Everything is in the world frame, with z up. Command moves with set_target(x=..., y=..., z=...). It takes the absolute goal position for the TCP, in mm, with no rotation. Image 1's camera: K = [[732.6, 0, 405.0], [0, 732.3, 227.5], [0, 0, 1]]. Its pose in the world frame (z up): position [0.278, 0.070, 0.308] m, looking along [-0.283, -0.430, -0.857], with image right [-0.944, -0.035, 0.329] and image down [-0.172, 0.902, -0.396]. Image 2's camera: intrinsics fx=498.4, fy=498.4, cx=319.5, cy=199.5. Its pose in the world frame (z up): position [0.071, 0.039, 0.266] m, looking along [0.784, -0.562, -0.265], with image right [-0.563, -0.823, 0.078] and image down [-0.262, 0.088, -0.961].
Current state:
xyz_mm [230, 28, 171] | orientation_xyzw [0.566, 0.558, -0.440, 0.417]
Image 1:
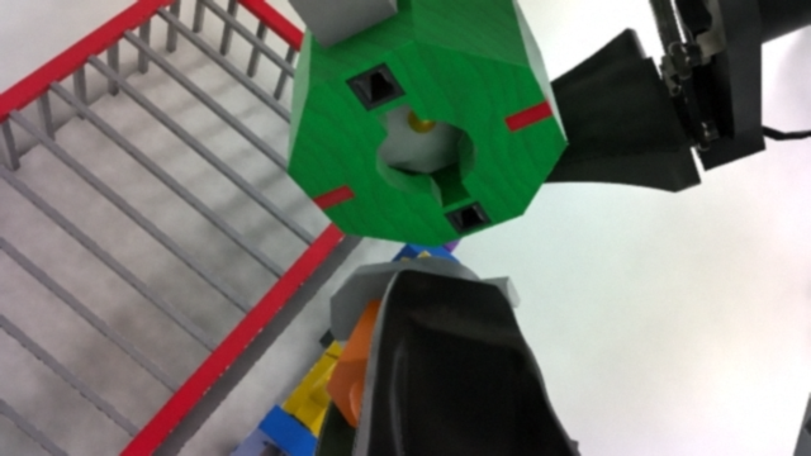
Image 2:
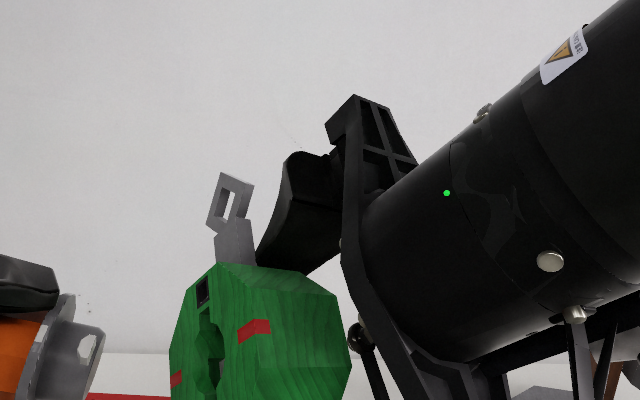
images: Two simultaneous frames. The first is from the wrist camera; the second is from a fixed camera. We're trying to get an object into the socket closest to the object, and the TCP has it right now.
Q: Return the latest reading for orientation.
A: [0.566, 0.558, -0.440, 0.417]

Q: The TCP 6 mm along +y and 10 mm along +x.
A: set_target(x=240, y=34, z=171)
